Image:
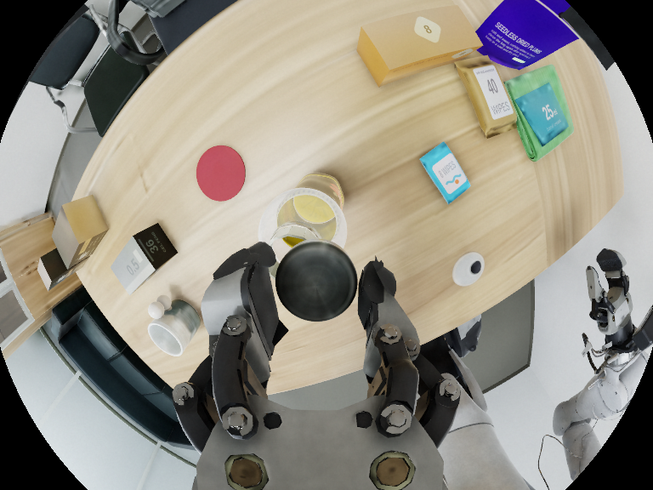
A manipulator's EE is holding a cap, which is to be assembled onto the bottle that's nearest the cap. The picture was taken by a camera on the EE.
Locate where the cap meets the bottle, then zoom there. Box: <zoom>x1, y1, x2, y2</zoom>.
<zoom>200, 130, 410, 340</zoom>
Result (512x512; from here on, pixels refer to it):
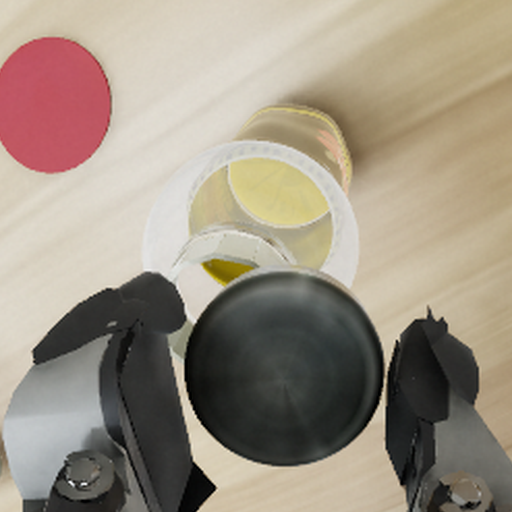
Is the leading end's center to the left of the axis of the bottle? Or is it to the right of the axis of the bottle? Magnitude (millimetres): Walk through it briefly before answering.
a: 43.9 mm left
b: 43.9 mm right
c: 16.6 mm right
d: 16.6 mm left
Leading end at (286, 354), bottle at (222, 321)
Gap along the axis ≈ 11.2 mm
Pushed straight on, it lands at (289, 332)
Its miss has a component of 67.6 px right
Scale that way ≈ 4.07 px/mm
Offset = 67.6 / 4.07 = 16.6 mm
Answer: c
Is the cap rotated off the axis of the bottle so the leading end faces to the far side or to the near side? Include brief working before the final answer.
If it were straight, the cap would be seen about 30° from end-on
It's seen about 14° from end-on
Its back end leans 30 - 14 = 16° to the near side, so its leading end points to the far side
Answer: far side
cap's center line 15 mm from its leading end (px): (284, 372)
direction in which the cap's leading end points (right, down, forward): [-0.01, -0.12, 0.99]
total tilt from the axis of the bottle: 15 degrees
